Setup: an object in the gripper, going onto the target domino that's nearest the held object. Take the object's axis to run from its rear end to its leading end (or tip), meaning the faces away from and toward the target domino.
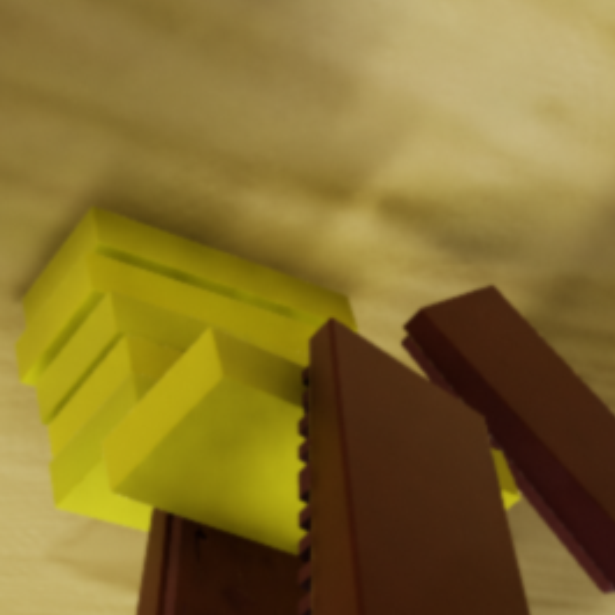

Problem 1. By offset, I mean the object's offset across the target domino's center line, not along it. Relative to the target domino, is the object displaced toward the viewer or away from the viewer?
Toward the viewer
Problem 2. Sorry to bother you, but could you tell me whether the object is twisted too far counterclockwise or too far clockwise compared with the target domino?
Clockwise
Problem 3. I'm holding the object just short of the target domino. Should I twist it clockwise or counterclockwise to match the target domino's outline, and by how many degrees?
Counterclockwise, 3 degrees.
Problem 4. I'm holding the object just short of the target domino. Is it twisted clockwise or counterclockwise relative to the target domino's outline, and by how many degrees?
Clockwise, 3 degrees.
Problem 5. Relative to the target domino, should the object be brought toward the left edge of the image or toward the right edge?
It should be brought toward the left edge.
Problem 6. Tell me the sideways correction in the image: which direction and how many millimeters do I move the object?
Left, 10.1 mm
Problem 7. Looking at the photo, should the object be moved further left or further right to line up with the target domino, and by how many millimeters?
Further left, 10.1 mm
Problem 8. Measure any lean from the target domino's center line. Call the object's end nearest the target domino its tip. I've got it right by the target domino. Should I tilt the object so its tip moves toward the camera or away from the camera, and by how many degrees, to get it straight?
Tip toward the camera, 3°
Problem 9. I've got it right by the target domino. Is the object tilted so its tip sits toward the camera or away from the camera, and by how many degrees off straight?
Tip away from the camera, 3°
